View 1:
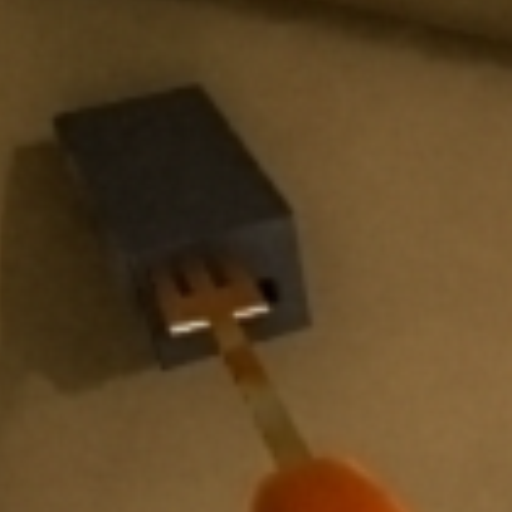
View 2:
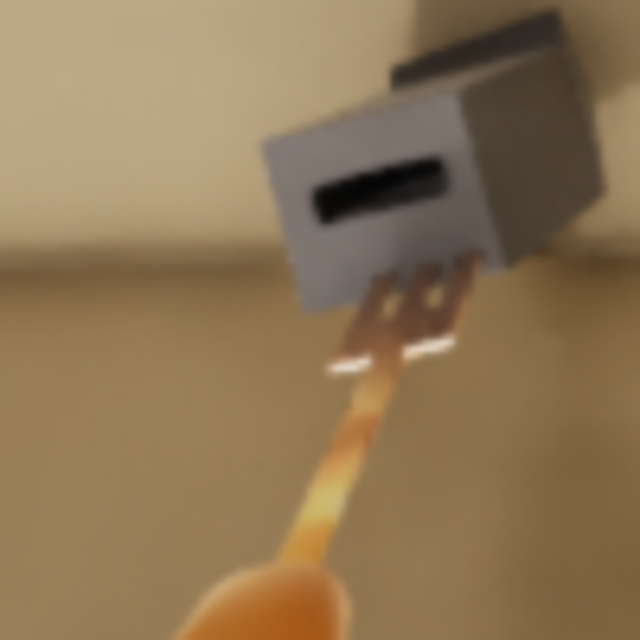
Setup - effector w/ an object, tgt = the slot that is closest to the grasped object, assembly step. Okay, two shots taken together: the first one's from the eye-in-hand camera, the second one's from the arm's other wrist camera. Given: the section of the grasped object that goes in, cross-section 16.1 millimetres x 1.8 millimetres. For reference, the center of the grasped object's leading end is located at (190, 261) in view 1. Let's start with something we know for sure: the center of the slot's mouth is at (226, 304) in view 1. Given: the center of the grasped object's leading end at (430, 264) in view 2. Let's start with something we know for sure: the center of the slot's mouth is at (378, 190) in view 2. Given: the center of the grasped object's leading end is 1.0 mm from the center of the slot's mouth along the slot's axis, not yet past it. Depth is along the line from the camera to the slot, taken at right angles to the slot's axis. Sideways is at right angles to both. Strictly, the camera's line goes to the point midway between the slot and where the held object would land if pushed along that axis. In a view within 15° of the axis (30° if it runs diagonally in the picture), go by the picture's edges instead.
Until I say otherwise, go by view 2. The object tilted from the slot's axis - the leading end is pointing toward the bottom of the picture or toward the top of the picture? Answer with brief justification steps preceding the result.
Leading end at (430, 264)
50 mm back along its center line: (345, 462)
If it were straight, that would be at (282, 364)
The difference has a component of 116.9 px toward the bottom of the picture
At about 9.94 px/mm, that's 116.9 / 9.94 = 11.8 mm
Its tail end leans asin(11.8 / 50) = 14° that way, so its leading end points toward the top of the picture
=> Up

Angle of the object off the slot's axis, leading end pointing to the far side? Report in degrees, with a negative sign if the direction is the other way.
1

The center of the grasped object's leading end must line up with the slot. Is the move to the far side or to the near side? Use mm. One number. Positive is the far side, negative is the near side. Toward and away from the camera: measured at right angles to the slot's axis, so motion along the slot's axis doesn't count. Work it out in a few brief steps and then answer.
View 2: leading end at (430, 264), slot at (378, 190)
View 1: leading end at (190, 261), slot at (226, 304)
Let g be the gap along the axis, d the offset away from view 2's camera, and s the offset downward in view 2
s ≈ 11.5 mm
In view 2 it looks -1.8 mm out along the axis: 0.39 g + 0.92 d - 0.05 s = -1.8
In view 1 it looks -8.8 mm out along the axis: 0.57 g + 0.02 d - 0.82 s = -8.8
Solving: g = 1.2 mm, d = -1.8 mm
=> 1.8

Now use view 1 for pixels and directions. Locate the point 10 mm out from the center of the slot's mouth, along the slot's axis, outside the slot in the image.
(244, 334)

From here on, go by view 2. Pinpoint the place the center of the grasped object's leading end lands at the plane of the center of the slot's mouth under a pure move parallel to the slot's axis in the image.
(432, 262)

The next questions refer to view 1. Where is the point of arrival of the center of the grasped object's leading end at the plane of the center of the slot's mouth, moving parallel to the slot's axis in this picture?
(188, 258)

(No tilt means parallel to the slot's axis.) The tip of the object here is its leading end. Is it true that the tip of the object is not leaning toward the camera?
Yes
